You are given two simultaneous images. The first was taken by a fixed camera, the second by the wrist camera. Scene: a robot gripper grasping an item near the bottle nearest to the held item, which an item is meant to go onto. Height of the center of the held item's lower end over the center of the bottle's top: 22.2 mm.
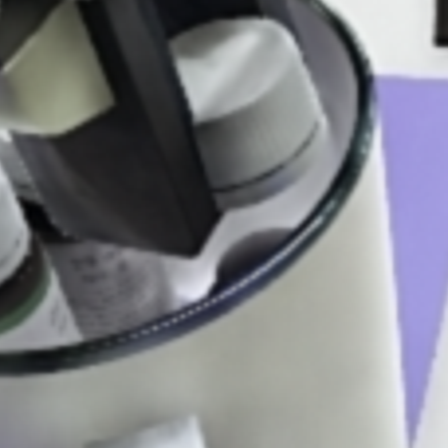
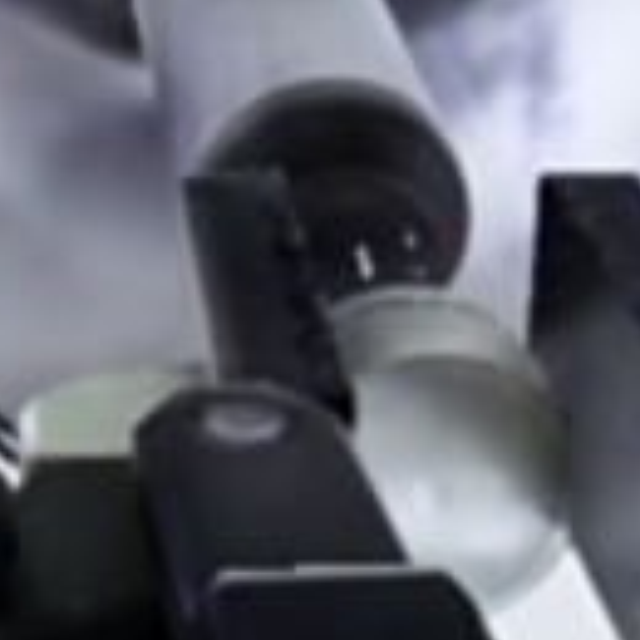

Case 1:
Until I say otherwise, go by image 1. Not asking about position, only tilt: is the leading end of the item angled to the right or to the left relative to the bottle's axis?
Right

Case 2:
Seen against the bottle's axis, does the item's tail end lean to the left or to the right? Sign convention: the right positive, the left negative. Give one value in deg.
-9

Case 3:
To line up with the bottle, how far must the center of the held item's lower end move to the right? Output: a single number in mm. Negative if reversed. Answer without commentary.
0.4

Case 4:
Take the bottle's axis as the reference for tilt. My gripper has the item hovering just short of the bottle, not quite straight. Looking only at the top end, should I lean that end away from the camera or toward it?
Toward the camera.

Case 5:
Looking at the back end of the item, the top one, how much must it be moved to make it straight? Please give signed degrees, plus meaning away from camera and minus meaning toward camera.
-5°
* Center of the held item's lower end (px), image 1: [244, 152]
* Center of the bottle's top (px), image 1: [272, 269]
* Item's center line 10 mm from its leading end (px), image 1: [217, 89]
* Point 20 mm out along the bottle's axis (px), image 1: [250, 164]
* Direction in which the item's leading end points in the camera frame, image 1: [0.33, 0.80, 0.51]
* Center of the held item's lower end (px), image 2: [399, 423]
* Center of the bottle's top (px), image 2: [351, 283]
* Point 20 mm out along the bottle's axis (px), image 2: [396, 411]
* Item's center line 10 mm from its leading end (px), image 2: [424, 477]
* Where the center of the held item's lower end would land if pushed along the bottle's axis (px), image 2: [348, 279]
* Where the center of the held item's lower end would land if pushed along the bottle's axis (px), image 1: [269, 270]

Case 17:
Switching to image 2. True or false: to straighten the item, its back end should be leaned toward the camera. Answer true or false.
false
